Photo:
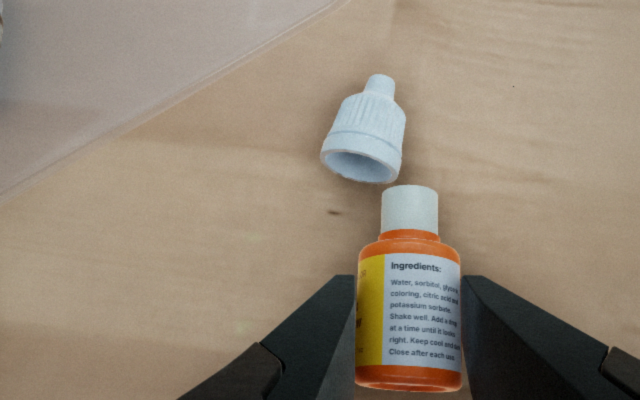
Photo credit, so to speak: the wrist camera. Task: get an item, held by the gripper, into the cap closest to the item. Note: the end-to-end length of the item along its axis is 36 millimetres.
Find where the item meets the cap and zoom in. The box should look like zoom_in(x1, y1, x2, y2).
zoom_in(270, 80, 590, 400)
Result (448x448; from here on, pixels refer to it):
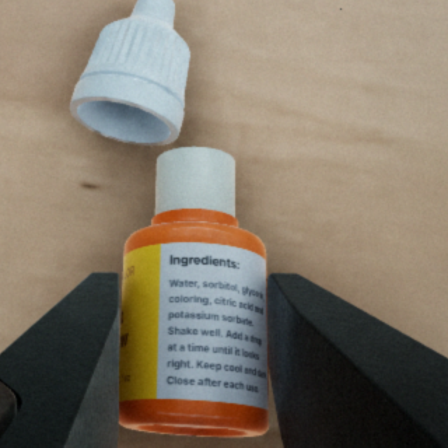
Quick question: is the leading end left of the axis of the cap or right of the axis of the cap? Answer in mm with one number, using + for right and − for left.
+11.5
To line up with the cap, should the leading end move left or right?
left
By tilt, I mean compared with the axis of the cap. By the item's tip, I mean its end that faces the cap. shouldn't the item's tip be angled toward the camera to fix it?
yes
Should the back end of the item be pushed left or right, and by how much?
Left, 12°
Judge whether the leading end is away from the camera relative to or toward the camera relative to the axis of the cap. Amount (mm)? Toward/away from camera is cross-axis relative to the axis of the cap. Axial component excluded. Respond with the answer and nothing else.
toward, 7.3 mm
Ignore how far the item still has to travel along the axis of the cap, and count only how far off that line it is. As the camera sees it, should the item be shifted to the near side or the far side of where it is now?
the far side
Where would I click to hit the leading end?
(195, 161)
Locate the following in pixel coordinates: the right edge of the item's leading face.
(234, 164)
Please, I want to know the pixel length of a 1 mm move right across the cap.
6.6
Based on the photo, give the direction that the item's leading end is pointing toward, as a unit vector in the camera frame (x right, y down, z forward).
[0.07, -0.93, 0.36]
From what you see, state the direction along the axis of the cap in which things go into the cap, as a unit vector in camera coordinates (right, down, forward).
[0.27, -0.92, 0.30]
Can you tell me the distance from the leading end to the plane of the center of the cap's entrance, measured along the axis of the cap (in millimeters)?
5.8 mm
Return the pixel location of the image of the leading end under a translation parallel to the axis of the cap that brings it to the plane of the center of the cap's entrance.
(204, 124)
